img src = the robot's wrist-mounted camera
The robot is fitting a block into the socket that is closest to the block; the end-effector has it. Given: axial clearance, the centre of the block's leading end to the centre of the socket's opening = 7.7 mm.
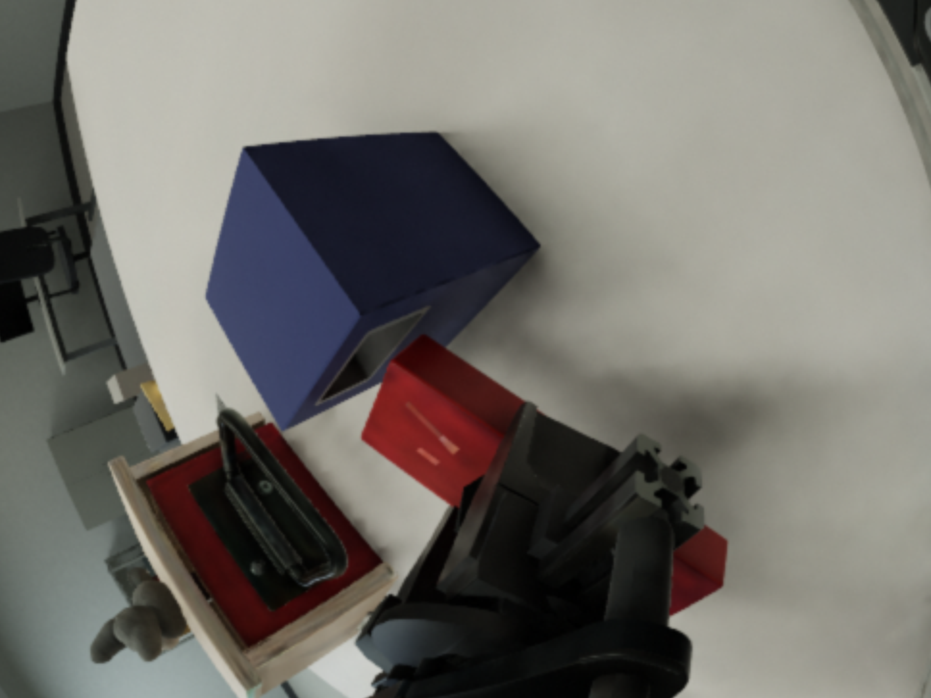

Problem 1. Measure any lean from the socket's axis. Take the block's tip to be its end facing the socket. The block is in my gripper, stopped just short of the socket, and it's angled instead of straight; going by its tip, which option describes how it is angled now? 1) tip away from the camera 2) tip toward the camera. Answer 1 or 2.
1

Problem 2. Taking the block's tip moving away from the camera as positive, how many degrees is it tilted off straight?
3°

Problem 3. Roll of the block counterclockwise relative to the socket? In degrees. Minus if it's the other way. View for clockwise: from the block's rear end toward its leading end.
-4

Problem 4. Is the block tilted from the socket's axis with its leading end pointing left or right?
left

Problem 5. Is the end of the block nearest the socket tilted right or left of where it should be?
left

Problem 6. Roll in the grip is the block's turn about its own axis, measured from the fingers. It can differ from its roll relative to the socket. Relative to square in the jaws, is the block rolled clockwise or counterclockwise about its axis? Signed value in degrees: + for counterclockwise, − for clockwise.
2
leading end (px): [388, 386]
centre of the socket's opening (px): [368, 359]
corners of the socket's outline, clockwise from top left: [367, 335], [424, 311], [368, 378], [318, 402]
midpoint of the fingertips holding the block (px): [530, 473]
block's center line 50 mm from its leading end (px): [556, 507]
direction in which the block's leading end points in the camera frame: [-0.78, -0.55, 0.31]
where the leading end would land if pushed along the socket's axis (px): [370, 361]
